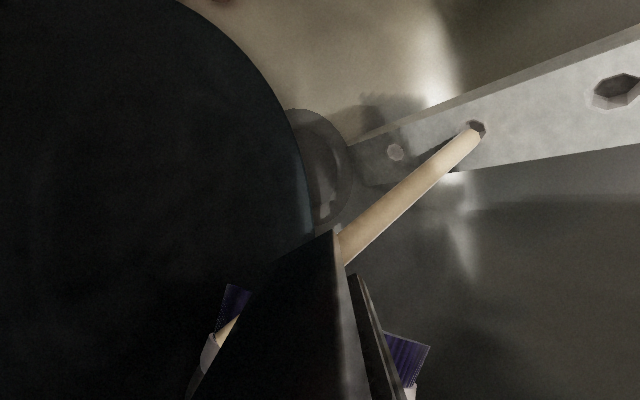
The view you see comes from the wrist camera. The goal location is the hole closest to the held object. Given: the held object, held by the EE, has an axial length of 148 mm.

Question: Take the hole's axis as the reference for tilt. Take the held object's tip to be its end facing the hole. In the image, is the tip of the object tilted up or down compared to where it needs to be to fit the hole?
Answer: up
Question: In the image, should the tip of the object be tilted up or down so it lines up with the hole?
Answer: down
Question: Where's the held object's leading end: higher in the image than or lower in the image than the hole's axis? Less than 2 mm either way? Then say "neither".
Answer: Lower
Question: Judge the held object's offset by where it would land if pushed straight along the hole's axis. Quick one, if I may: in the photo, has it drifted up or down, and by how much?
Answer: Down, 3.0 mm
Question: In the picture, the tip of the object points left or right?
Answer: right
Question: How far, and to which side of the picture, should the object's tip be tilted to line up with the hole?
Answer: 7° to the left
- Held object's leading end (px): (469, 138)
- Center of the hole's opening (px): (471, 131)
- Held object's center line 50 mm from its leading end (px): (417, 183)
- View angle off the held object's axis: 33°
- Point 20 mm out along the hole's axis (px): (458, 146)
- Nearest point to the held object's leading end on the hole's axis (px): (470, 132)
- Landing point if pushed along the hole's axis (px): (470, 136)
